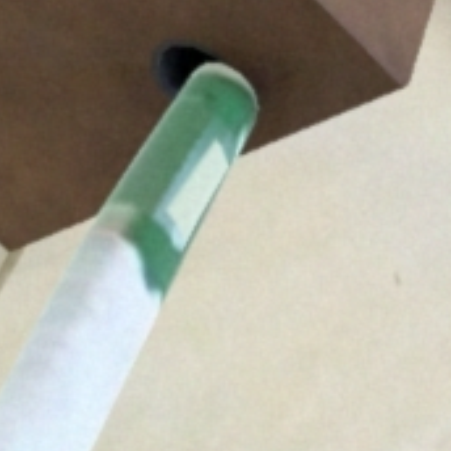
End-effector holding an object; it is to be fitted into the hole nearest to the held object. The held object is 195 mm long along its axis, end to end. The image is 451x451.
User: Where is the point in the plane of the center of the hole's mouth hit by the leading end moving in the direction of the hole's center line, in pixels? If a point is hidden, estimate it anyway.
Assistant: (228,85)
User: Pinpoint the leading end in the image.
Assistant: (224,96)
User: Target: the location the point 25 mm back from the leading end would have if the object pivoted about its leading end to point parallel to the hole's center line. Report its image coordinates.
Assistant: (170,240)
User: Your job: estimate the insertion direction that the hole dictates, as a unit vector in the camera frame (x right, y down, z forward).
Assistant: [0.27, -0.72, 0.63]
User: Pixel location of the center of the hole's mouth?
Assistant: (197,80)
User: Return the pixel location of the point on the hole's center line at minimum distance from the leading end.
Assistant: (193,92)
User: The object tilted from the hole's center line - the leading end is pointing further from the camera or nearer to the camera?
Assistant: Further
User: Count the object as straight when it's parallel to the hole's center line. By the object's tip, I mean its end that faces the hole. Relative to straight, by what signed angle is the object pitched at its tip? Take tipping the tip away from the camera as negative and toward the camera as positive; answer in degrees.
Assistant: -10°
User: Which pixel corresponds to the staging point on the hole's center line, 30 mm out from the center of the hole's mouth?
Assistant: (130,252)
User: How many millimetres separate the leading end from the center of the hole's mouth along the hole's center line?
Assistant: 2.1 mm
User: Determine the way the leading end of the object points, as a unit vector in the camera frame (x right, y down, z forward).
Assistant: [0.32, -0.57, 0.76]
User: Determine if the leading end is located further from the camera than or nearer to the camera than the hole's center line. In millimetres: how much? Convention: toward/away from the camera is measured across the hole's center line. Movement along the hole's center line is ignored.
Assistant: 1.4 mm nearer
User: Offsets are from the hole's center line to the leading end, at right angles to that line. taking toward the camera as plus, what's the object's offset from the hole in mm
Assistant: +1.4 mm
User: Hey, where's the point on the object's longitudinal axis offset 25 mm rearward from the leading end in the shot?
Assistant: (160,209)
